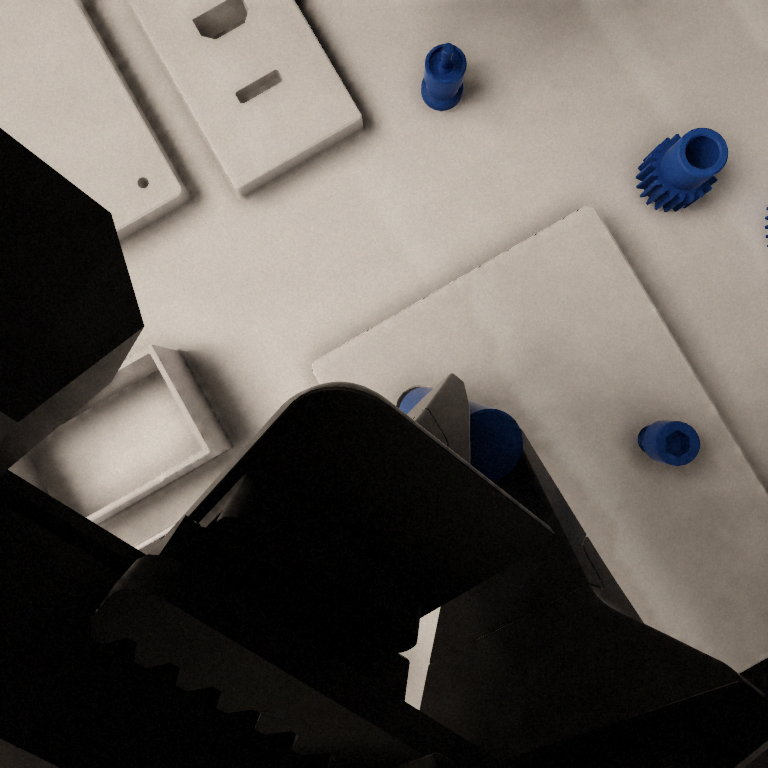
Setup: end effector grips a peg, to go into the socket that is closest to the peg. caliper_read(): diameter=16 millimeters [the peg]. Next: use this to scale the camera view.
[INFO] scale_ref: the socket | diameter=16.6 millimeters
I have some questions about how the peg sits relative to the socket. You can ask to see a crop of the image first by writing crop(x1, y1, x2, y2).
crop(370, 340, 510, 480)
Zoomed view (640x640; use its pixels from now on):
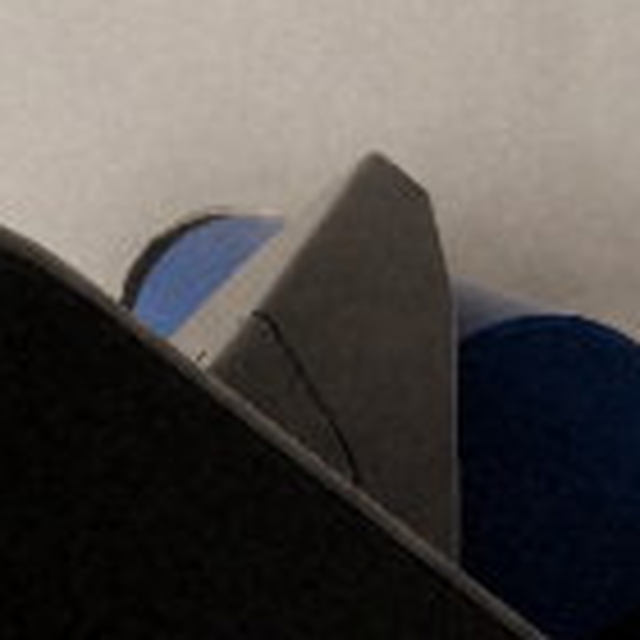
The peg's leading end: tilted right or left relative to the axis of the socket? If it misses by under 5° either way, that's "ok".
Left
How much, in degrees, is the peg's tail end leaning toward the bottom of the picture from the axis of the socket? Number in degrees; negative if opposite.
7
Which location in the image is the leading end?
[245, 333]
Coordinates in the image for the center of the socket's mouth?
[238, 327]
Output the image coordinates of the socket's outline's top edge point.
[237, 206]
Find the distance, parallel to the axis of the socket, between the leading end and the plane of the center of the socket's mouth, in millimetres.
Unclear when looking along the axis: roughly 0 to 13 mm. A side view would settle it.
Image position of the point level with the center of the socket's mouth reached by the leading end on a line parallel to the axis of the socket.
[239, 331]
